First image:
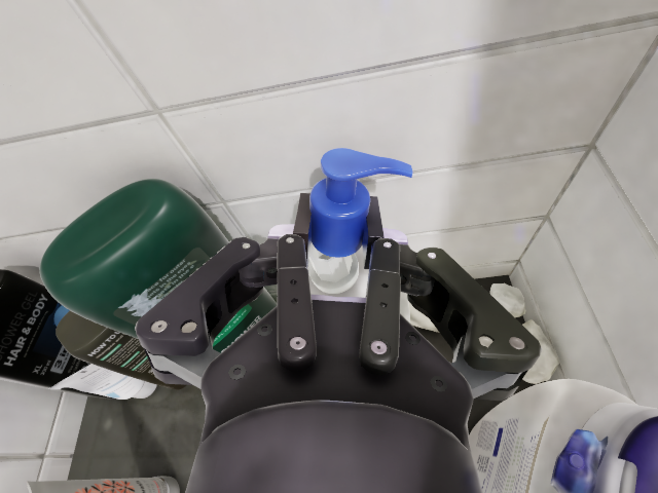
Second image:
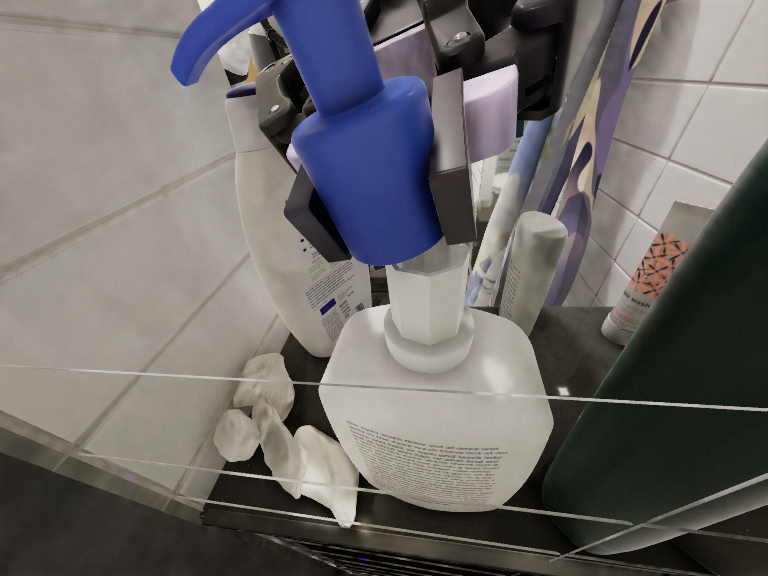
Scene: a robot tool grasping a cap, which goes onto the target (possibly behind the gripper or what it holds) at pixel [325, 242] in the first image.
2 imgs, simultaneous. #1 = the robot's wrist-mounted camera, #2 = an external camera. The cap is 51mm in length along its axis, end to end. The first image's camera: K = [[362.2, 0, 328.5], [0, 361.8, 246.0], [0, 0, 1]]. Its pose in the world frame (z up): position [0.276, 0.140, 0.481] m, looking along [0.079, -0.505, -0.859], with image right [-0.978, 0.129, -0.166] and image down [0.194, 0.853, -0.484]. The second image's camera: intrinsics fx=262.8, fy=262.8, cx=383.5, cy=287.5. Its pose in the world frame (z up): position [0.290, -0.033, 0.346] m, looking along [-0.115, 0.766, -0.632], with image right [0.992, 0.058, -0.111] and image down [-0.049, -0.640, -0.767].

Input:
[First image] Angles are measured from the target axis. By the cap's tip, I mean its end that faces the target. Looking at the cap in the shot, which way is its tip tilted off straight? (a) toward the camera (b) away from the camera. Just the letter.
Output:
a
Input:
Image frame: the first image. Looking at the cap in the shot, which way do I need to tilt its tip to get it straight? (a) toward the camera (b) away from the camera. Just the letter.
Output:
b
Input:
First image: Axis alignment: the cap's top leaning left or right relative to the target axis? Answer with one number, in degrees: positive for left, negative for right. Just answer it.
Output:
-13
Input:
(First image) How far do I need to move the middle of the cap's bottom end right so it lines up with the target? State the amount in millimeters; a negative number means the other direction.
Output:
-7.7
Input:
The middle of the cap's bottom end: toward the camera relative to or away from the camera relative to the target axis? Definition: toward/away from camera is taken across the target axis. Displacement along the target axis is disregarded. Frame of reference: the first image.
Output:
Toward
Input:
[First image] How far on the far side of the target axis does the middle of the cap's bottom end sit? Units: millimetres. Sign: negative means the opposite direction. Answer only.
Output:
-2.3
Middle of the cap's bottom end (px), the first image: (337, 235)
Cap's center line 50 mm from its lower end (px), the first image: (342, 163)
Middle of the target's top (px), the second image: (426, 250)
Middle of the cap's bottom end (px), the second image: (397, 228)
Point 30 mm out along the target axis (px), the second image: (425, 134)
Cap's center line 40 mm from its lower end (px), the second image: (332, 48)
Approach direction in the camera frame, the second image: [0.11, 0.77, 0.63]
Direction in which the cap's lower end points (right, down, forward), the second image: [0.33, 0.65, 0.68]
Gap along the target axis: 7.2 mm
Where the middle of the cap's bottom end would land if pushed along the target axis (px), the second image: (399, 250)
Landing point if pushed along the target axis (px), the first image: (338, 241)
